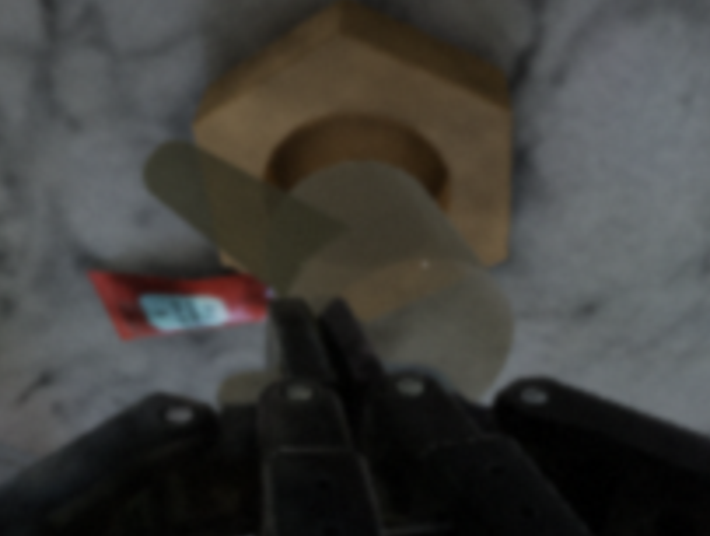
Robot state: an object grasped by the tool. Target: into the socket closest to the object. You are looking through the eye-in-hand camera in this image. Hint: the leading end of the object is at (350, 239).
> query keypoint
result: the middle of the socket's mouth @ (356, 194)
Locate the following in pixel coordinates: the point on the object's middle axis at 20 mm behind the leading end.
(372, 282)
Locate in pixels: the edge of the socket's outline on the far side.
(348, 267)
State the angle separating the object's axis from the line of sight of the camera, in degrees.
33.7
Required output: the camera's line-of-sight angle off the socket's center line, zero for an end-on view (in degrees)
36.2
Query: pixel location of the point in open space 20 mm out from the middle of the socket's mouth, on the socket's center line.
(351, 243)
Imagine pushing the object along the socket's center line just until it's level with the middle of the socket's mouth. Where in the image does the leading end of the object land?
(354, 194)
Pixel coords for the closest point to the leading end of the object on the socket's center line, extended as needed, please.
(351, 238)
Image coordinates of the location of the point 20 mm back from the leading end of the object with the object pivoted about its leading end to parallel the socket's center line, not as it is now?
(343, 294)
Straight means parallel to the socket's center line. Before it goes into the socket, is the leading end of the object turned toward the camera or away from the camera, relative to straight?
away
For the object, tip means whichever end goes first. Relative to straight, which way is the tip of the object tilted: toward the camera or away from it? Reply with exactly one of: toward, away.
away
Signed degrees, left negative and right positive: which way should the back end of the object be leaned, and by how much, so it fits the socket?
-18.0°
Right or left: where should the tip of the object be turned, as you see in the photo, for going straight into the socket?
right
